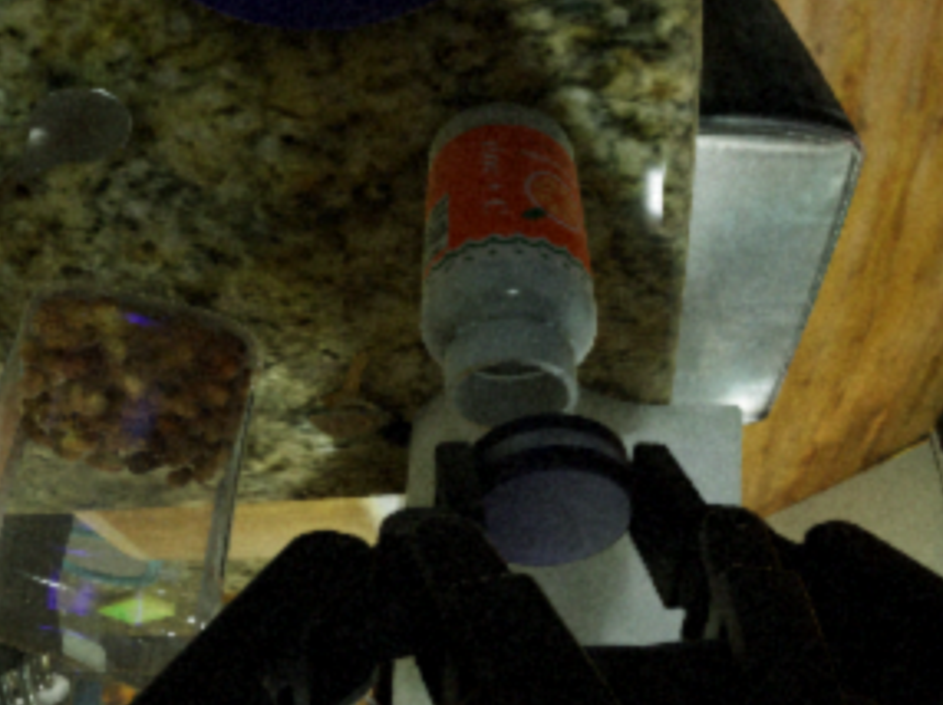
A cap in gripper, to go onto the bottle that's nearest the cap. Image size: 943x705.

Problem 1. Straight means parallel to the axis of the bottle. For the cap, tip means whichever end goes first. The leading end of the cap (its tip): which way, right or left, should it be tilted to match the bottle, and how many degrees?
Right, 4°

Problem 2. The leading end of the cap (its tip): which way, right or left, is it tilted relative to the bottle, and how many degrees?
Left, 4°

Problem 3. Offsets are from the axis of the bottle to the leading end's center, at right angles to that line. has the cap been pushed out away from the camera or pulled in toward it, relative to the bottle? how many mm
pulled in toward the camera, 10.7 mm

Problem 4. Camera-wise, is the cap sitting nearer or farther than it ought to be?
nearer

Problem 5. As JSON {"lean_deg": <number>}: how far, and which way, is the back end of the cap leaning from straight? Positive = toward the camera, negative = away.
{"lean_deg": 11}

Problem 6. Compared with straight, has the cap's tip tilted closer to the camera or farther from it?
Farther from the camera.

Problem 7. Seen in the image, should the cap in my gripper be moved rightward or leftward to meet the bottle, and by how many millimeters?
Leftward, 7.7 mm
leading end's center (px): [544, 470]
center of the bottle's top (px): [511, 398]
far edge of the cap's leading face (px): [545, 520]
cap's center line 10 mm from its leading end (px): [549, 504]
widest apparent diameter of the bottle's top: 135 px
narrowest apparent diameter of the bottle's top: 76 px
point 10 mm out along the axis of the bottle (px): [512, 430]
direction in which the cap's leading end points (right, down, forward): [0.01, -0.77, 0.64]
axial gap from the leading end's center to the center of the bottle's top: 0.0282 m
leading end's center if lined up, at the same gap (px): [513, 492]
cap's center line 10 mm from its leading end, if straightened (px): [546, 509]
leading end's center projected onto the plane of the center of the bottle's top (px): [539, 373]
